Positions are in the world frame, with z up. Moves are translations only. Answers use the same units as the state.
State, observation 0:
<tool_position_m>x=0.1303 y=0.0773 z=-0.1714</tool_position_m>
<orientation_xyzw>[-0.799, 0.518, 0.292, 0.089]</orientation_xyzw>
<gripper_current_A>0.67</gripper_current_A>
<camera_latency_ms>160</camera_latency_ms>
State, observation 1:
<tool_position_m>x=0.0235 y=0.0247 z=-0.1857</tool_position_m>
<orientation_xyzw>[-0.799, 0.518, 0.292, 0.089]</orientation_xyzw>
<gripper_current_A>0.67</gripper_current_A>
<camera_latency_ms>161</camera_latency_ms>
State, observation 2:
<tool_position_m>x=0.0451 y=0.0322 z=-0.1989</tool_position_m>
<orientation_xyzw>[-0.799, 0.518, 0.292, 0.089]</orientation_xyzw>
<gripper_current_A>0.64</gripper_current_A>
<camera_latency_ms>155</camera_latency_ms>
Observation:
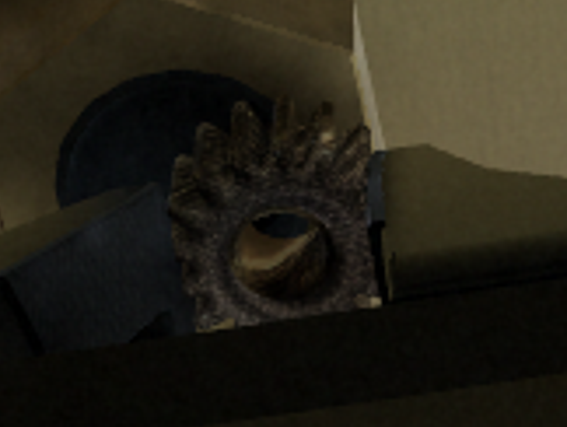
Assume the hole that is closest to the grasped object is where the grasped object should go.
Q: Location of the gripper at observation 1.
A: x=0.0235 y=0.0247 z=-0.1857
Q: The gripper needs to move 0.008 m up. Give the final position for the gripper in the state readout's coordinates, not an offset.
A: x=0.0451 y=0.0322 z=-0.1909
